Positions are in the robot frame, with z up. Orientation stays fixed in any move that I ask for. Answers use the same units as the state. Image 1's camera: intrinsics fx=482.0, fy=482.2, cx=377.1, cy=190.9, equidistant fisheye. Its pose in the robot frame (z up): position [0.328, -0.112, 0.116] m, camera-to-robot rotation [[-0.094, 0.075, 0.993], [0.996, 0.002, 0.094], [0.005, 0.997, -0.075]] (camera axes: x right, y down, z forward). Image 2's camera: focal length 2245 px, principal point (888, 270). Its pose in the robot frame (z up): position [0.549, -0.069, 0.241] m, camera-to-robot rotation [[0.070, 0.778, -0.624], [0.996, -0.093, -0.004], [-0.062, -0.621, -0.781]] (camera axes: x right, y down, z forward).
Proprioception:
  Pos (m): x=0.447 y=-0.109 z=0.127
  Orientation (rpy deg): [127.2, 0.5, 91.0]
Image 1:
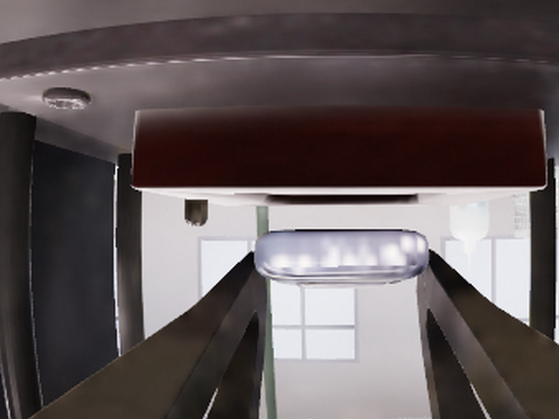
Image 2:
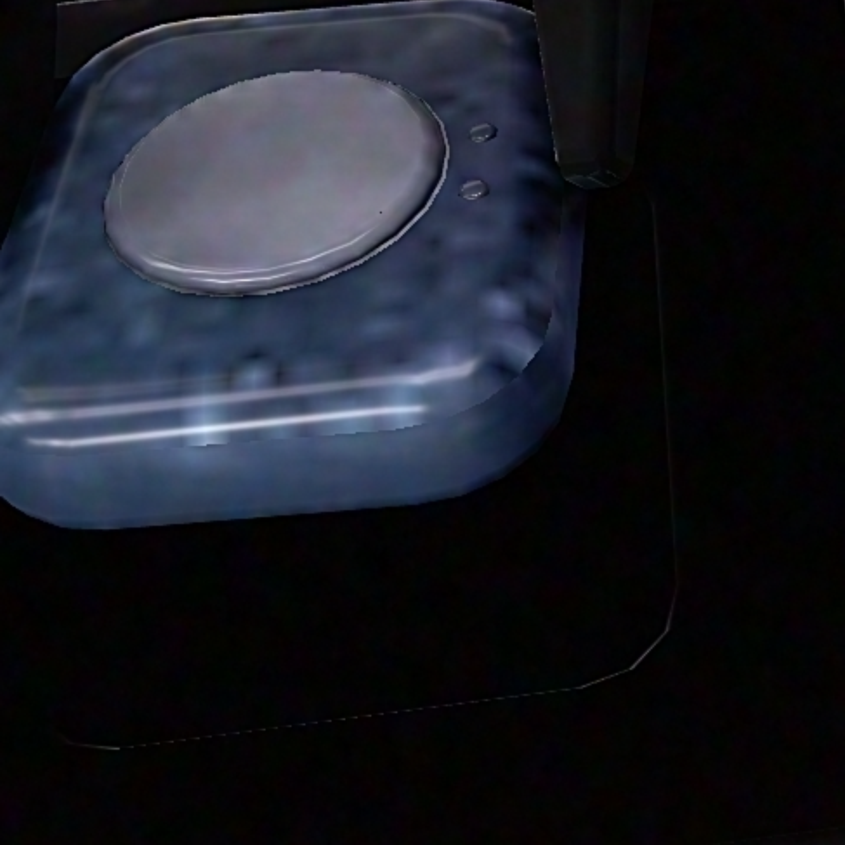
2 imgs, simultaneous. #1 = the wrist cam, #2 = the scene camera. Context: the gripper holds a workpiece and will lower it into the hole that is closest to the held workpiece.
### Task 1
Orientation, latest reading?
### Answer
[127.2, 0.5, 91.0]
